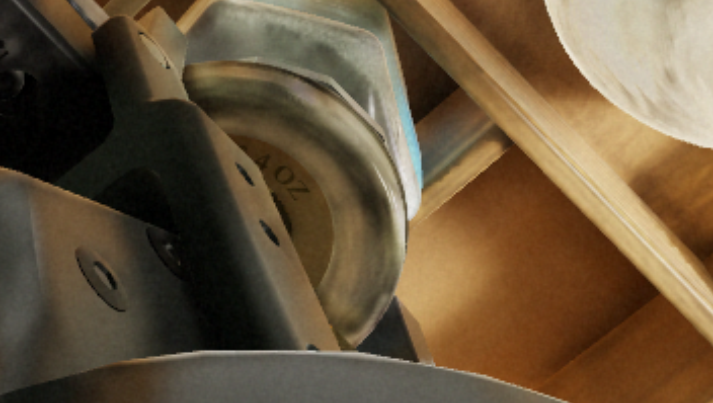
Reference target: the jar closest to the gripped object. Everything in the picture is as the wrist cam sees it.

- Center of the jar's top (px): (255, 202)
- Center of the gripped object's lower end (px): (235, 222)
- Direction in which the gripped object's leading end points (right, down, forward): [0.13, -0.33, 0.94]
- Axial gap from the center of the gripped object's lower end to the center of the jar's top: 8.9 mm
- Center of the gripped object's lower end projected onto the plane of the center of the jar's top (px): (241, 200)
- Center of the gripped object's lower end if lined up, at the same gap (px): (249, 224)
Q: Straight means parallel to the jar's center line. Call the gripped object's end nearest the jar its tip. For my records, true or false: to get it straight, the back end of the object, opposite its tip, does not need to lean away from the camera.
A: True
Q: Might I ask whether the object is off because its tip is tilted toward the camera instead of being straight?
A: Yes
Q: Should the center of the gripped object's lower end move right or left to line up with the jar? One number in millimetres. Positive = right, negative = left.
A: 2.1
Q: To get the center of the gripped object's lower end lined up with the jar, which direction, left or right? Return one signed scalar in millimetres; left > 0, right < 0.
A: -2.1
